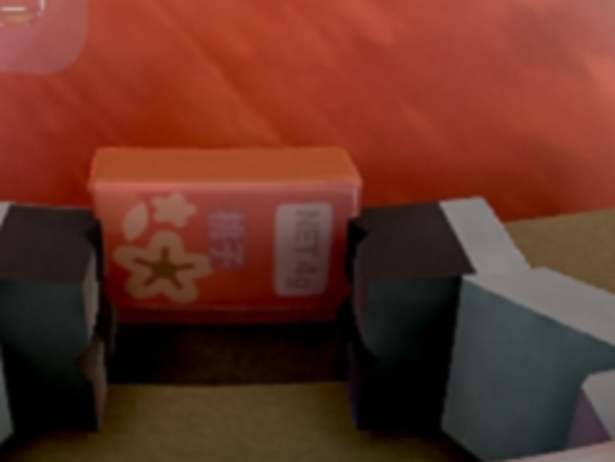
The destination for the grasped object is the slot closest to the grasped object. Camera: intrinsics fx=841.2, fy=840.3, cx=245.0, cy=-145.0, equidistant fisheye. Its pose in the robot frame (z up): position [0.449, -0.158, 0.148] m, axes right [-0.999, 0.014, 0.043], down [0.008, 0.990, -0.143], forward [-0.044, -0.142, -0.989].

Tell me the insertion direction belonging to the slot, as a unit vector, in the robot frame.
[0.00, 0.97, -0.23]

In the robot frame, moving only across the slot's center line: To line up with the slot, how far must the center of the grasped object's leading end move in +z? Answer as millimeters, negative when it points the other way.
+0.2

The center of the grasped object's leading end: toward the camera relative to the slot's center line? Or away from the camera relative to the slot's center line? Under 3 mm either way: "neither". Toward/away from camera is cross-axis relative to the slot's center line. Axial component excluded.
neither

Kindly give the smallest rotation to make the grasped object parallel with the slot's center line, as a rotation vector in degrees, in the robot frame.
[6, 0, 0]

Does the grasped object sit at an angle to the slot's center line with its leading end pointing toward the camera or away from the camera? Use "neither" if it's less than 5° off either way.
away

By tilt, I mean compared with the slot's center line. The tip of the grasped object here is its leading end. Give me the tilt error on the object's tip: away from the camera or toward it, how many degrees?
Away from the camera, 6°

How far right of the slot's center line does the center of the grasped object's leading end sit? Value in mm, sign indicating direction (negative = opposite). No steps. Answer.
+0.2

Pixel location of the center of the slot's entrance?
(224, 353)

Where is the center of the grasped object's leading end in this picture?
(225, 298)

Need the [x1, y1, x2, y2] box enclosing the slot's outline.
[77, 318, 371, 382]

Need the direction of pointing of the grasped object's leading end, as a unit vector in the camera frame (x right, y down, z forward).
[0.00, 0.98, 0.19]

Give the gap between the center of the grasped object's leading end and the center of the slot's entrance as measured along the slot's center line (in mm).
7.7 mm
